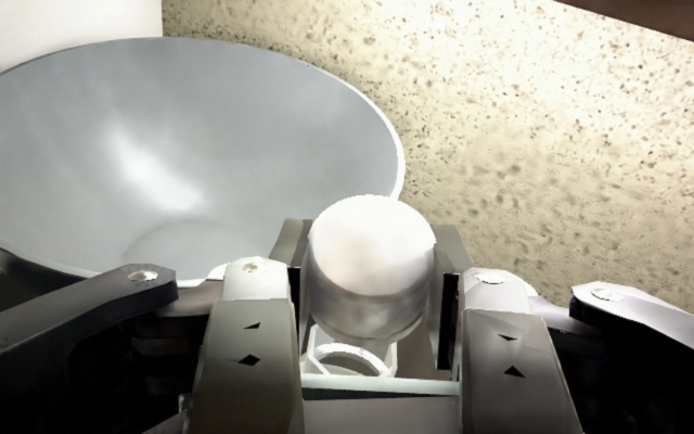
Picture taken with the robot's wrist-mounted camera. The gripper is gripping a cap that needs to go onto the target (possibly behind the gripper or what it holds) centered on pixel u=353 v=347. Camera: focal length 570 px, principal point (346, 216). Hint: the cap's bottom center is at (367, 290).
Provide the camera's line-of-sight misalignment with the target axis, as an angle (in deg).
39.1 degrees
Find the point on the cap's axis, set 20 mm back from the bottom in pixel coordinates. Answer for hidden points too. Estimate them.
(371, 248)
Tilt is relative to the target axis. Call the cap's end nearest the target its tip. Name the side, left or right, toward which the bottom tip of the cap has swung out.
right
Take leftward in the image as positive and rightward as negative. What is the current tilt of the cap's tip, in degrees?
-4.6°
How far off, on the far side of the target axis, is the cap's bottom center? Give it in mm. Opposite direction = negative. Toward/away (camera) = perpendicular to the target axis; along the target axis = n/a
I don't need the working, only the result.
2.1
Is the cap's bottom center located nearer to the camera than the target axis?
No
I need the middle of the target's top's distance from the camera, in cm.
16.2 cm
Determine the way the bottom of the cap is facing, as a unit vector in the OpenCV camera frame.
[-0.02, 0.59, 0.81]
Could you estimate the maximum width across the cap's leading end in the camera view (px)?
123 px
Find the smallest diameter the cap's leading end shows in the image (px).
107 px
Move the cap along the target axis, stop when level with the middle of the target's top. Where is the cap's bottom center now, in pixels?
(354, 340)
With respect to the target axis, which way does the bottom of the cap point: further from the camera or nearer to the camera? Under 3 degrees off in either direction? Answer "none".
Further
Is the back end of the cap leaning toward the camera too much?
Yes
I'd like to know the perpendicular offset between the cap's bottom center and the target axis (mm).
2.1 mm
